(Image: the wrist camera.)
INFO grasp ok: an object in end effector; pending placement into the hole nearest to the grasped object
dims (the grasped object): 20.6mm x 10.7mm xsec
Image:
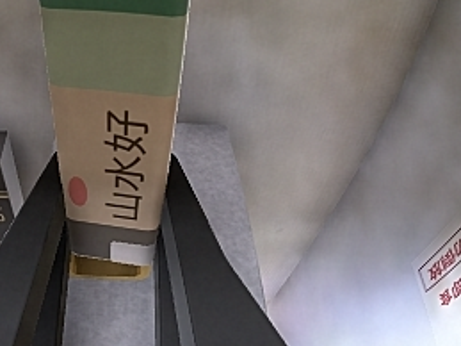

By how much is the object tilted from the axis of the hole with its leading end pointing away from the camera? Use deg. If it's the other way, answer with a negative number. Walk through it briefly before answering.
Leading end at (113, 247)
50 mm back along its center line: (116, 73)
If it were straight, that would be at (117, 75)
The difference has a component of 1.1 px away from the camera
At about 3.6 px/mm, that's 1.1 / 3.6 = 0.3 mm
Its rear end leans asin(0.3 / 50) = 0° that way
So: 0
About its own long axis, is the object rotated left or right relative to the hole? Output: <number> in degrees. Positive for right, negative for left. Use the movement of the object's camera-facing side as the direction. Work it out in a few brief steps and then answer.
Across its leading end, its midline runs from (74, 241) to (153, 253)
Matched to the hole, that would run from (73, 246) to (153, 248)
So it's rolled about 9° left
So: -9
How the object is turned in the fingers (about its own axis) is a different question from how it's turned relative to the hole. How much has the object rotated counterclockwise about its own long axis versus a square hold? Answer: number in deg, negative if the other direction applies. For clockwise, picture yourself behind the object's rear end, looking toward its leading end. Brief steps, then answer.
Across its leading end, its midline runs from (74, 241) to (153, 253)
Square in the fingers, that would run from (74, 246) to (153, 248)
So it's rolled about 8° clockwise
So: -8
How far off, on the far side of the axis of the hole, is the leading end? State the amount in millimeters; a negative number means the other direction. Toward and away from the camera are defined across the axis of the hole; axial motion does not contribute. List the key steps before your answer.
Leading end at (113, 247), hole at (106, 258)
Gap along the axis ≈ 17.0 mm
Pushed straight in, it lands at (112, 279)
Its miss has a component of 20.7 px toward the camera
Scale that way ≈ 3.08 px/mm
Offset = 20.7 / 3.08 = 6.7 mm
So: -6.7
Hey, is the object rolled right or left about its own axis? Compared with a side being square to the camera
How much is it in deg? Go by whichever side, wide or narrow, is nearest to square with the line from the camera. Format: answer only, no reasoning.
Left, 9°
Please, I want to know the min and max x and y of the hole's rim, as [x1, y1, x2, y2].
[69, 242, 143, 276]
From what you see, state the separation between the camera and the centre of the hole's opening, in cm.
12.1 cm
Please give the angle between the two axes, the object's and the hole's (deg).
0°
